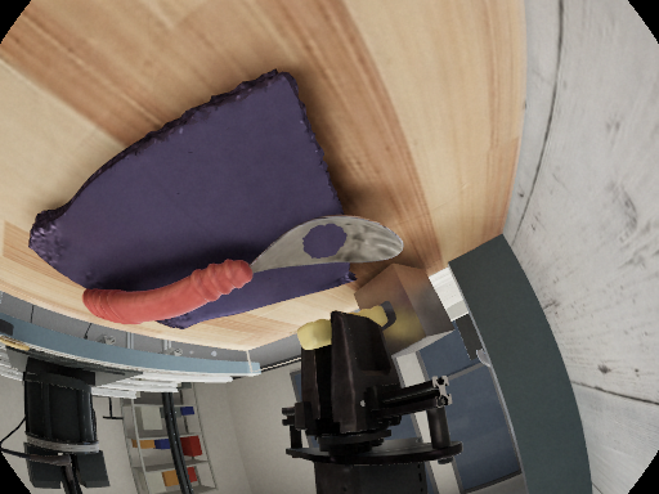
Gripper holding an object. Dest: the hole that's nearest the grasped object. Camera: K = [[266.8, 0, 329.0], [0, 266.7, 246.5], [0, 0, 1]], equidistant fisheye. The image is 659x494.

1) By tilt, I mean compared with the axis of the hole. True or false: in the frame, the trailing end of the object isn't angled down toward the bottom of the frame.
False
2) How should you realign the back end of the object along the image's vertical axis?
Tilt it up
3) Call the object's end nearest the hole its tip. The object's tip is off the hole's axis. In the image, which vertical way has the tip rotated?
Up
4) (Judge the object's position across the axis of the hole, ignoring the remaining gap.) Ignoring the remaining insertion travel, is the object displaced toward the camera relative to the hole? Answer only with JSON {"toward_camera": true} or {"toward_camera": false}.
{"toward_camera": false}
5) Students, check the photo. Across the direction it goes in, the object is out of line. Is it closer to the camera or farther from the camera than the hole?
Farther
